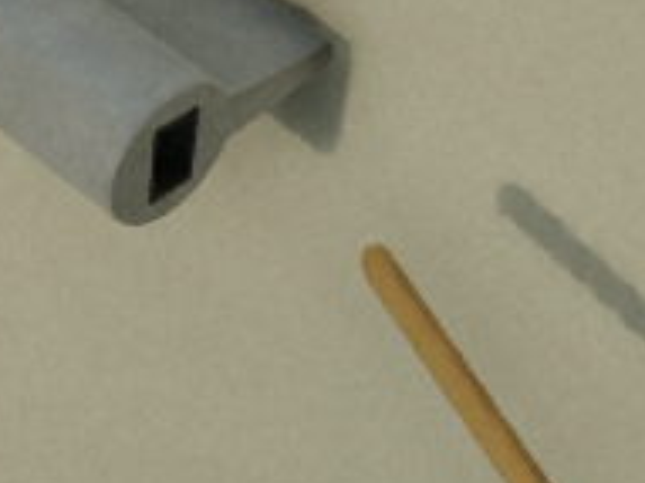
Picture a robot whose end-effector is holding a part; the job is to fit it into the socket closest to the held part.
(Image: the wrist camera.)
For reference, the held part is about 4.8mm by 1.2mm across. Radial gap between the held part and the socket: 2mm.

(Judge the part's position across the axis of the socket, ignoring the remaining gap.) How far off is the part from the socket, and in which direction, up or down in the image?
3.8 mm up
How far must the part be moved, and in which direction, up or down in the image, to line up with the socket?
3.8 mm down
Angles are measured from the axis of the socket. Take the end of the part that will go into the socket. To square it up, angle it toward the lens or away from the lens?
Toward the lens
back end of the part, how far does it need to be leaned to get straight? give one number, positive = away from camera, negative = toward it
+6.4°
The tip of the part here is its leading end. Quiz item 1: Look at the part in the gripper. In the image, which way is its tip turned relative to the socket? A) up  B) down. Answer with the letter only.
A
